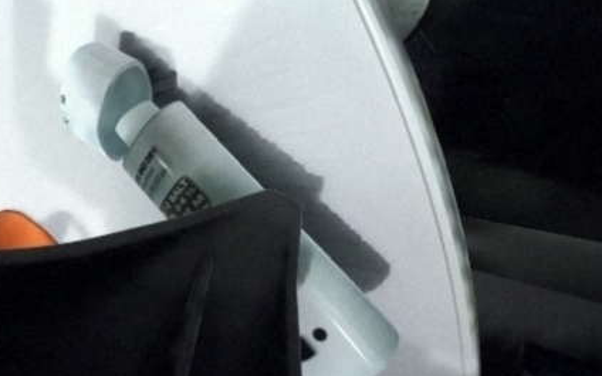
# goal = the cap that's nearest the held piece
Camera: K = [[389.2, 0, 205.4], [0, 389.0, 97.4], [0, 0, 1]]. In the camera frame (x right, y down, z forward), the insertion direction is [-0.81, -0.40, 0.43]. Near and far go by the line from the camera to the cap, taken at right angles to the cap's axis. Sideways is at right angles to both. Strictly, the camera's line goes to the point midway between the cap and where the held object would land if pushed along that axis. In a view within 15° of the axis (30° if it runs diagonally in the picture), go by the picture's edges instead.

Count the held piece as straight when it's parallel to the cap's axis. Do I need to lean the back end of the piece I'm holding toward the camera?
Yes.
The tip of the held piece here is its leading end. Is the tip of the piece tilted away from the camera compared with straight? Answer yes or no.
no
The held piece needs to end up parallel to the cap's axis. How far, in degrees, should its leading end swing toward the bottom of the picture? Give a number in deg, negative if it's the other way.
16.8
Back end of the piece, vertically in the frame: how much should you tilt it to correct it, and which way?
16.8°, up
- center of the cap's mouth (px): (126, 113)
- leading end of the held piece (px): (134, 117)
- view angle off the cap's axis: 55.7°
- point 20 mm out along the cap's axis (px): (165, 136)
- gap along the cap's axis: 4.1 mm
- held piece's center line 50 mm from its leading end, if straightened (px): (243, 179)
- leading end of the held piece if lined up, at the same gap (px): (134, 118)
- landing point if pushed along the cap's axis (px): (127, 112)
